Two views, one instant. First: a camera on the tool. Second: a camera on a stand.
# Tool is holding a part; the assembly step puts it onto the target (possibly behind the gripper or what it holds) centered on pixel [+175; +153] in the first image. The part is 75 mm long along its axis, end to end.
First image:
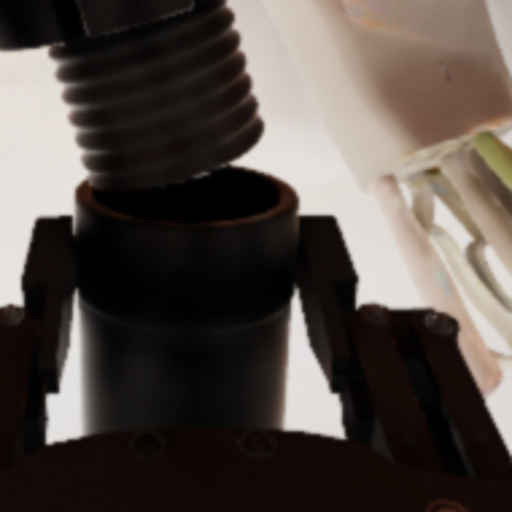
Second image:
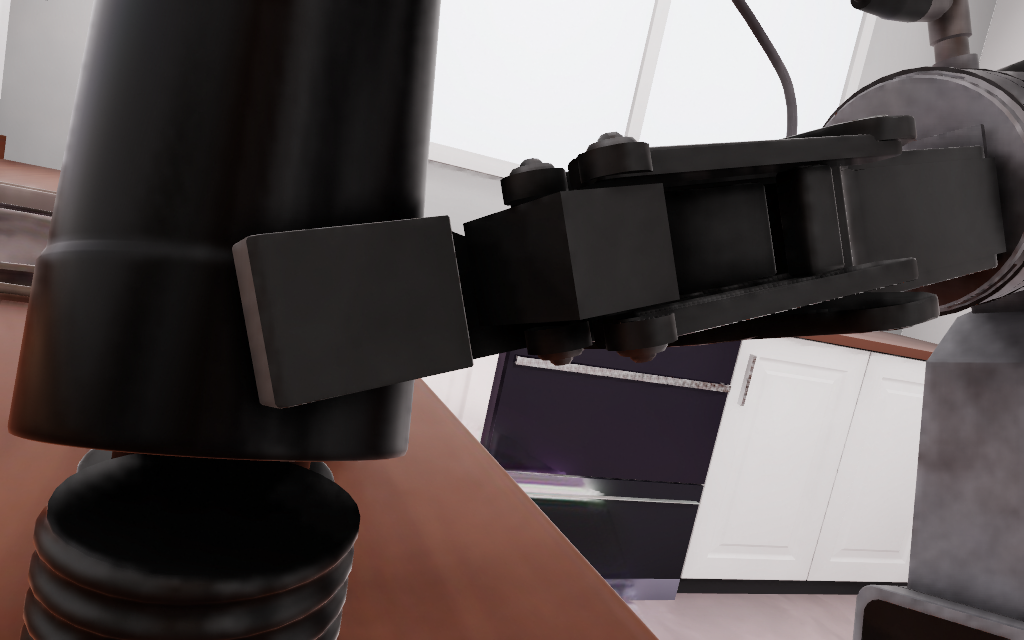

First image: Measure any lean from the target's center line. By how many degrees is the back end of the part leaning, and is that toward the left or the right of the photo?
16°, toward the left.
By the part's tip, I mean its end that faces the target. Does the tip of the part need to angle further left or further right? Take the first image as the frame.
Further left
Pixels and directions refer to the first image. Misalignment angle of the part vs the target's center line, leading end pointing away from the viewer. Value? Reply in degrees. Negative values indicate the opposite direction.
0
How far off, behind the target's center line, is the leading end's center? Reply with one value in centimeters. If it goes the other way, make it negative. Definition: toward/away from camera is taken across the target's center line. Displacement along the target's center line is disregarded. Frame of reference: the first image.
-0.01
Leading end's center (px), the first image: [185, 190]
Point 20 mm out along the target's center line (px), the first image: [202, 248]
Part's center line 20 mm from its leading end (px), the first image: [184, 288]
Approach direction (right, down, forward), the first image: [-0.28, -0.95, -0.17]
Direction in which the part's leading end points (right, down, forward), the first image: [0.01, -0.99, -0.16]
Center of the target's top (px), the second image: [214, 502]
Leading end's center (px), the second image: [225, 443]
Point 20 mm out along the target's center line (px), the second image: [241, 342]
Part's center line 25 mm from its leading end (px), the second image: [252, 239]
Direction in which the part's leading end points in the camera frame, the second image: [-0.08, 0.99, -0.13]
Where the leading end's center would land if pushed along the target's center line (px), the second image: [215, 502]
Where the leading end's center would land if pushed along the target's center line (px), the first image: [175, 153]
